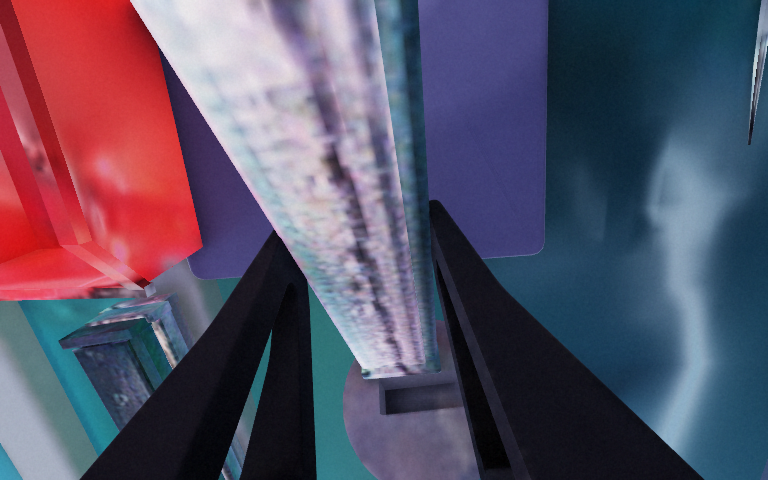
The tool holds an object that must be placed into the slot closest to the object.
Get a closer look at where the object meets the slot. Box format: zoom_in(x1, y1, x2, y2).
zoom_in(190, 100, 540, 450)
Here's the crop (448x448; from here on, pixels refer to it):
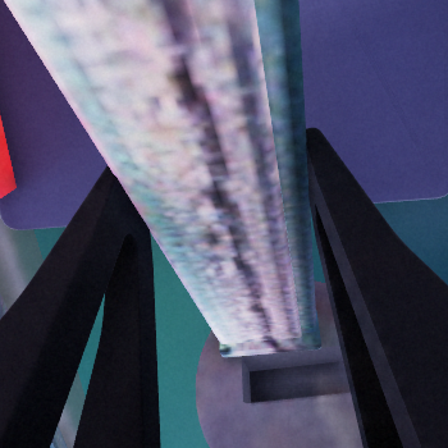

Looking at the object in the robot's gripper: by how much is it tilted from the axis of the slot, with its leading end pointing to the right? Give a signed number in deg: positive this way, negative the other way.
-1

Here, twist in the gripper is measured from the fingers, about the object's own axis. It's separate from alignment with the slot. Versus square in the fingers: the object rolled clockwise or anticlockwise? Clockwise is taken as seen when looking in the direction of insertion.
clockwise

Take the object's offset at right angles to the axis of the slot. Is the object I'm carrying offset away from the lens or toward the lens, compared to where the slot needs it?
It's offset away from the lens.

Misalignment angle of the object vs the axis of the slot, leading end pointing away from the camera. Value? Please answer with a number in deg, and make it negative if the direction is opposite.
3

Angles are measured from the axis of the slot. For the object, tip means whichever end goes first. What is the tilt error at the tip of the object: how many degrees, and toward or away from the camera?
3° away from the camera

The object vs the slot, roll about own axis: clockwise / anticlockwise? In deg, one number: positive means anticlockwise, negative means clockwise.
-1

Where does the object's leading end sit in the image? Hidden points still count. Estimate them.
(270, 336)

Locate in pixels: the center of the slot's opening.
(296, 373)

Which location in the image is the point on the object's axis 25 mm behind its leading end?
(262, 312)

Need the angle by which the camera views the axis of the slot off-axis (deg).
17°

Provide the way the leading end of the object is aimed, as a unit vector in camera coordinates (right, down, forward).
[0.15, 0.63, 0.76]

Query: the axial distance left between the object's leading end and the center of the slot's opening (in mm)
1 mm

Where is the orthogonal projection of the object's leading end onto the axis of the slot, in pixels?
(296, 372)

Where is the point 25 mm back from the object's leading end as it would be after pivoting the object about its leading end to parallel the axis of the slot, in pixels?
(260, 309)
